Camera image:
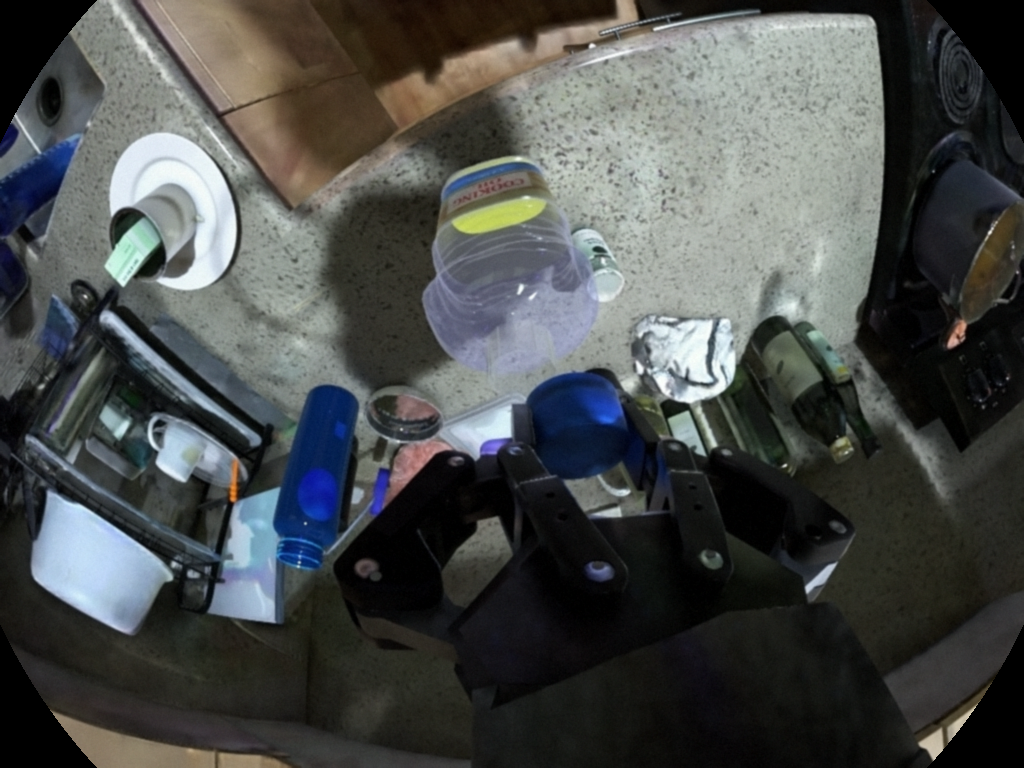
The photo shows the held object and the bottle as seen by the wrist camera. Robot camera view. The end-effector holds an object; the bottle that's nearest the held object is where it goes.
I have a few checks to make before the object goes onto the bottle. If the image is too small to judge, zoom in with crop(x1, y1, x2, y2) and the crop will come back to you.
crop(410, 230, 680, 500)
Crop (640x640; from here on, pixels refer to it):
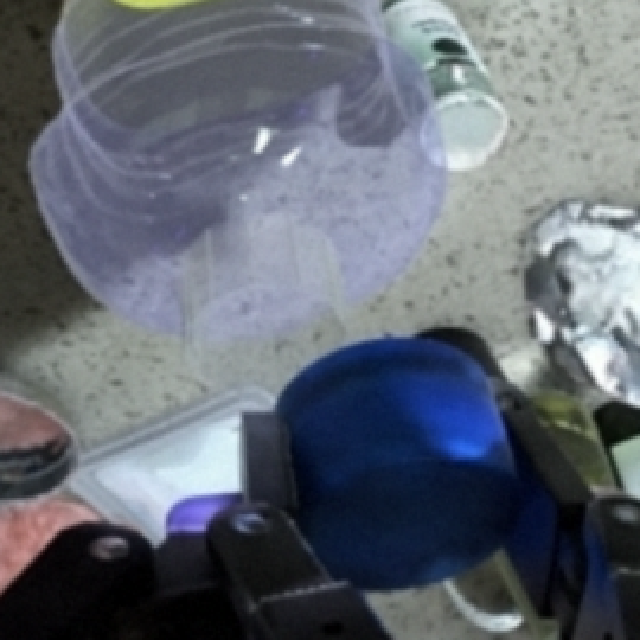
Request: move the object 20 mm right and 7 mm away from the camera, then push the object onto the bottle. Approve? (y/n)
No. That move goes the wrong way. Move the object 20 mm left and 7 mm away from the camera. Then slide it straight on.
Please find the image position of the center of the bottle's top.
(267, 345)
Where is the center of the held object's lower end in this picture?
(381, 412)
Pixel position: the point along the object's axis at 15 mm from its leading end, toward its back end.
(394, 478)
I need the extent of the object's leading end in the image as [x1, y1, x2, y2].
[270, 333, 490, 478]
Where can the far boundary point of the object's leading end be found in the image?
(387, 477)
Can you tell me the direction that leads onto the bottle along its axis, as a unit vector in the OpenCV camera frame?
[-0.07, -0.74, 0.67]
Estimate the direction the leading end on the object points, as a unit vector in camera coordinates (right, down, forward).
[-0.05, -0.73, 0.68]
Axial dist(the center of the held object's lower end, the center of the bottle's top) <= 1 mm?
No
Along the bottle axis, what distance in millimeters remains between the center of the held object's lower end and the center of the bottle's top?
28 mm
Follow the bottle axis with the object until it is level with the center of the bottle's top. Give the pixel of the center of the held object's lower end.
(358, 307)
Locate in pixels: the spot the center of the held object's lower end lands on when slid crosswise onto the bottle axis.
(279, 451)
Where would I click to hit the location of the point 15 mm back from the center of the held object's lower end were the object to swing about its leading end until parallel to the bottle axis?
(395, 478)
